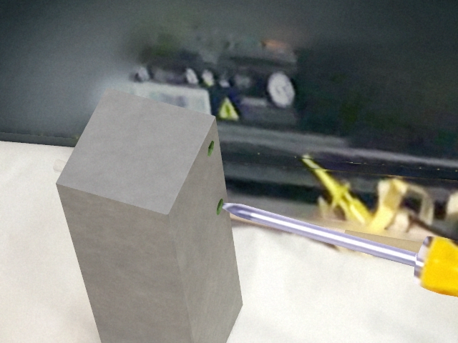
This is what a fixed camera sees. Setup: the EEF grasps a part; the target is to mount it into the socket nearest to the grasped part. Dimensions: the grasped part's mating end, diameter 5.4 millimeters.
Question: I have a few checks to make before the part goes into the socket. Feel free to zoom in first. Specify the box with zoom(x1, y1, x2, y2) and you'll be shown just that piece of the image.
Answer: zoom(190, 160, 290, 260)
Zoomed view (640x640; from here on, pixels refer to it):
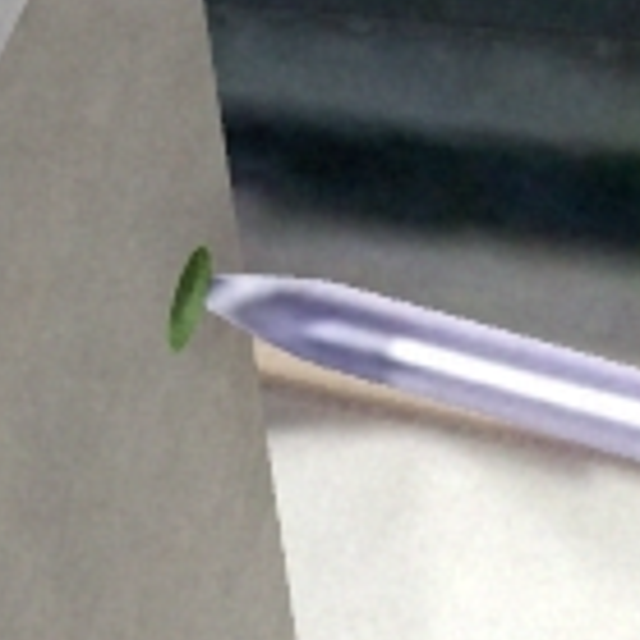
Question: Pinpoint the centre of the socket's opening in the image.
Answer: [189, 298]
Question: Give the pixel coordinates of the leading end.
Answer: [212, 291]
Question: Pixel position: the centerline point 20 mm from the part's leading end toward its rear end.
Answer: [515, 378]
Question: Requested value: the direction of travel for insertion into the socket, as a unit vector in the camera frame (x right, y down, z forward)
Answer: [-0.93, -0.25, 0.27]
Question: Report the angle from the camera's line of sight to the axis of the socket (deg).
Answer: 74.1°
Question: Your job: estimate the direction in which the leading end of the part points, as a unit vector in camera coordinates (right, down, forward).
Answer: [-0.92, -0.26, 0.28]
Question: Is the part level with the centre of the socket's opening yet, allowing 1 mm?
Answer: Yes
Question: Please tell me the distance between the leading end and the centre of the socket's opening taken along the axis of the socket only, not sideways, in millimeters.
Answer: 0.1 mm
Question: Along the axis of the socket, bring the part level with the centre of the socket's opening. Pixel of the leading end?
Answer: [211, 291]
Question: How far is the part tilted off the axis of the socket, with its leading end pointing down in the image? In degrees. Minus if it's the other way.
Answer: -0.5
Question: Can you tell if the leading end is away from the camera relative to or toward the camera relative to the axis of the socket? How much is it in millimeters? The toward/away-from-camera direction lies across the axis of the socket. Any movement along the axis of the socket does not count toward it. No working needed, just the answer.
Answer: Away, 4.4 mm
